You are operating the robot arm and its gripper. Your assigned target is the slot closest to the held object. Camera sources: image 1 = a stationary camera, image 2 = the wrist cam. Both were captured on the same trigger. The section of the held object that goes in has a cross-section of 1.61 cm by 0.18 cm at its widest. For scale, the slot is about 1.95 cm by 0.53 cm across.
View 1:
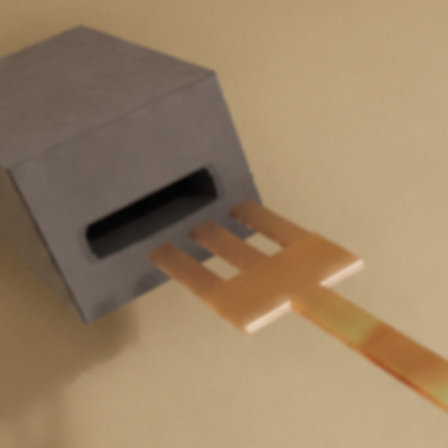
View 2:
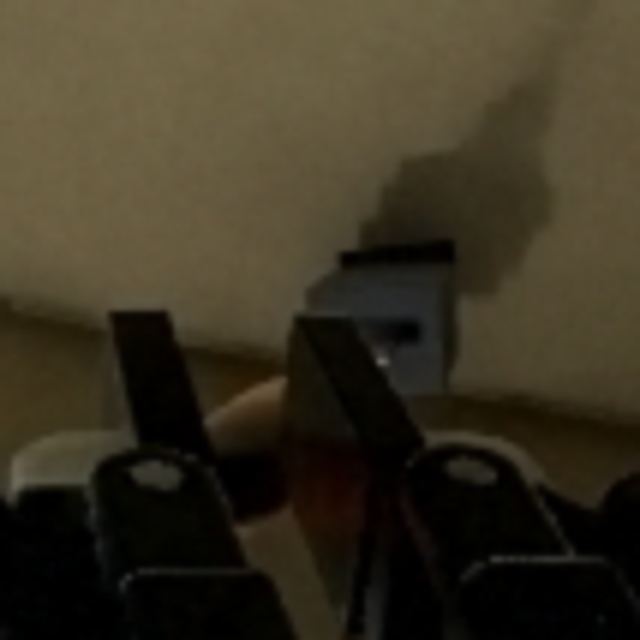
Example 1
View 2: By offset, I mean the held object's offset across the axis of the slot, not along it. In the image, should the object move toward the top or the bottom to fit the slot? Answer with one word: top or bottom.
top
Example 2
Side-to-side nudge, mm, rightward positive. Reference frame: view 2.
1.2 mm
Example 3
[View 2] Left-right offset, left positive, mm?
1.2 mm
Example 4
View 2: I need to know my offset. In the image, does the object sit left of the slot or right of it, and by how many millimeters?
Left of it, 1.2 mm
